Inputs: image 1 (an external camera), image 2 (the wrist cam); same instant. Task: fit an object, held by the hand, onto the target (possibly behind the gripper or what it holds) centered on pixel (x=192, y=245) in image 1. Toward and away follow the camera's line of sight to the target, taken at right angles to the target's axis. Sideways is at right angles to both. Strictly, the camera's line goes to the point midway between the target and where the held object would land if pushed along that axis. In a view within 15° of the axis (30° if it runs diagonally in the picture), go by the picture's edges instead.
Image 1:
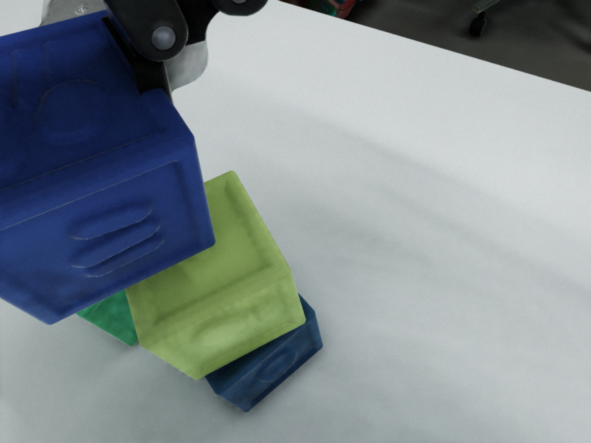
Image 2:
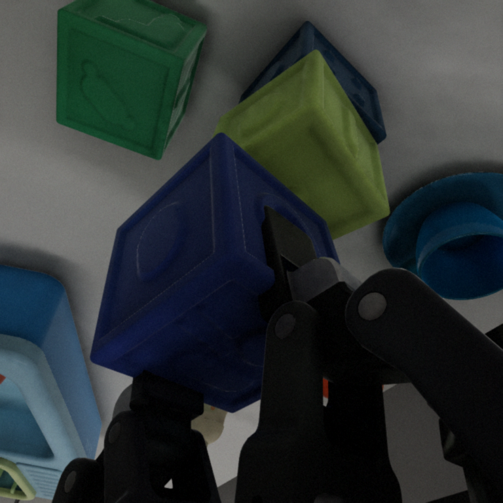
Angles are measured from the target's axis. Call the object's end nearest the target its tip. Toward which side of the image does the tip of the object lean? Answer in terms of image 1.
Left
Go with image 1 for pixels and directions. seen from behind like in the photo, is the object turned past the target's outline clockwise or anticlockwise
anticlockwise
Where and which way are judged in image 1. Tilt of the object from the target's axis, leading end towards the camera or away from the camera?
Away
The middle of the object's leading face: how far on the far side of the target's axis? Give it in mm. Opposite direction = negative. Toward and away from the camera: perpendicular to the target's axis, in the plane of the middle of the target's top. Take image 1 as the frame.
+18.0
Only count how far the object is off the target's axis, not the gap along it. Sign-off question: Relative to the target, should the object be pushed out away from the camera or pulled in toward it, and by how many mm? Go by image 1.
In toward the camera, 18.0 mm
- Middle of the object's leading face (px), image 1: (108, 220)
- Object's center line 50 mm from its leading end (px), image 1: (34, 109)
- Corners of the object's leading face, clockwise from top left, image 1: (3, 195), (155, 138), (217, 245), (46, 329)
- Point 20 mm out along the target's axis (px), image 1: (170, 214)
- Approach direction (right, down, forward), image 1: [0.12, 0.54, 0.83]
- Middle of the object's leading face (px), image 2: (223, 224)
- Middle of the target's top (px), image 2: (292, 199)
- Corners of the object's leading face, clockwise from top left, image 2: (115, 228), (221, 126), (327, 220), (224, 292)
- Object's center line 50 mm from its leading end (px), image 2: (228, 344)
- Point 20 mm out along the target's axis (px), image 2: (289, 233)
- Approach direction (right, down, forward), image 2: [0.12, -0.69, 0.72]
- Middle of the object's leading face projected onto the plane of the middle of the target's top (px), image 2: (230, 198)
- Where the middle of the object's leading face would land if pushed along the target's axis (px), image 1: (130, 243)
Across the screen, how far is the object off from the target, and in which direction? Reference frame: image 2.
23.5 mm to the left
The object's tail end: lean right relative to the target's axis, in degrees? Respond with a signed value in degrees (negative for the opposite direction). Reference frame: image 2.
+11.5
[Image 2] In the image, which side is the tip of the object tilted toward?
Left
